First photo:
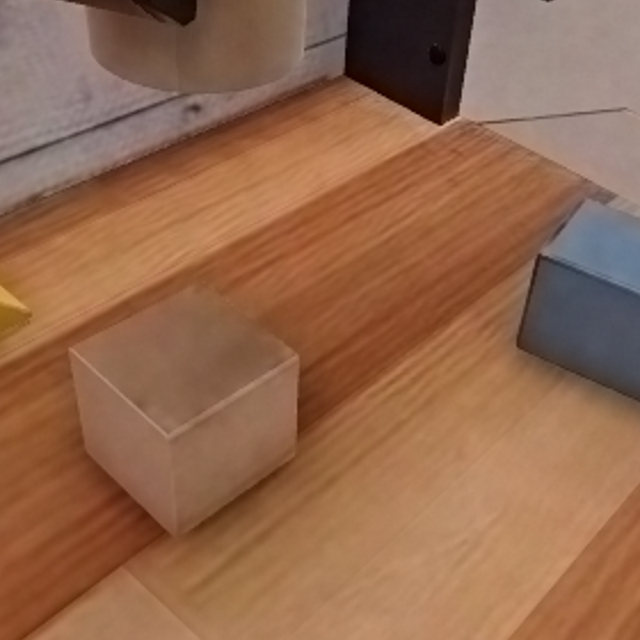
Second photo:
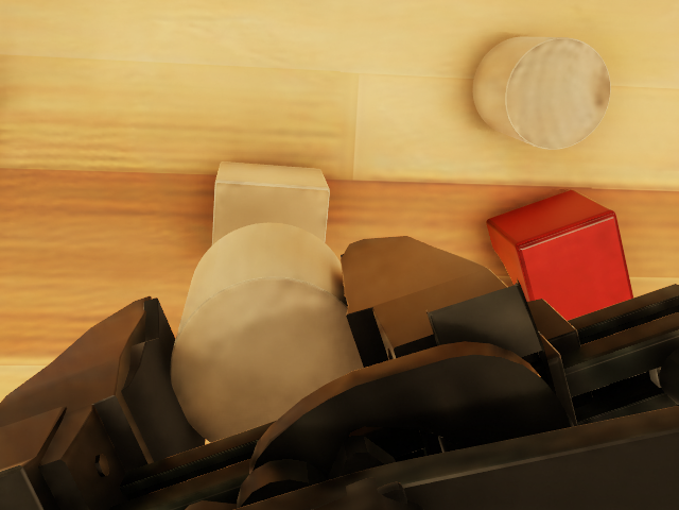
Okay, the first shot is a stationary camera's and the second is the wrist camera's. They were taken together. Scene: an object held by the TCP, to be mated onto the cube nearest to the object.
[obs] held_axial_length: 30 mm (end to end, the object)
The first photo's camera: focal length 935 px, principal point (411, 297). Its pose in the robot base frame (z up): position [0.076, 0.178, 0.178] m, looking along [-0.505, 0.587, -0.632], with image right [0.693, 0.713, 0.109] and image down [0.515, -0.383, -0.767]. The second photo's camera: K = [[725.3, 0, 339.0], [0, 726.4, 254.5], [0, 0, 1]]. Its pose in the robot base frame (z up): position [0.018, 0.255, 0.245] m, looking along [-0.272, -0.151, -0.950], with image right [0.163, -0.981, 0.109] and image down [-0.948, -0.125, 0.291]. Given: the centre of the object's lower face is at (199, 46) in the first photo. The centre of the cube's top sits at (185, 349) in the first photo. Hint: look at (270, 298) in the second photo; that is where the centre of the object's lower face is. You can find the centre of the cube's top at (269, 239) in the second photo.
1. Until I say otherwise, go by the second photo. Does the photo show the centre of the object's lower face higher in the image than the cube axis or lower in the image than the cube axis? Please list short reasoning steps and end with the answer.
Leading end at (270, 298), cube at (269, 239)
Gap along the axis ≈ 60.7 mm
Pushed straight on, it lands at (266, 217)
Its miss has a component of 21.4 px up in the image
Scale that way ≈ 3.68 px/mm
Offset = 21.4 / 3.68 = 5.8 mm
Answer: Higher
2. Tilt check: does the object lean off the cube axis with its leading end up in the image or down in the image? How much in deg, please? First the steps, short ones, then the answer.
Leading end at (270, 298)
20 mm back along its center line: (271, 344)
If it were straight, that would be at (272, 343)
The difference has a component of 0.8 px down in the image
At about 5.91 px/mm, that's 0.8 / 5.91 = 0.1 mm
Its back end leans asin(0.1 / 20) = 0° that way
Answer: 0 deg
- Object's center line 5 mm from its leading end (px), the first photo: (197, 11)
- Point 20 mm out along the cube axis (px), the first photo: (179, 262)
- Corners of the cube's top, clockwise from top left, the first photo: (65, 345), (200, 277), (301, 353), (166, 436)
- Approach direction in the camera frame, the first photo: [-0.11, 0.77, 0.63]
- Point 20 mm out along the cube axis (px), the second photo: (270, 262)
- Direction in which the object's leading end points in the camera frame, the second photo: [-0.10, -0.30, 0.95]
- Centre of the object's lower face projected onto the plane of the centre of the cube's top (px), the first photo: (210, 362)
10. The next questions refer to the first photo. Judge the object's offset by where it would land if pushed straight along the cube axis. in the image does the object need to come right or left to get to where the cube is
left
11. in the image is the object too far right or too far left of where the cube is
too far right
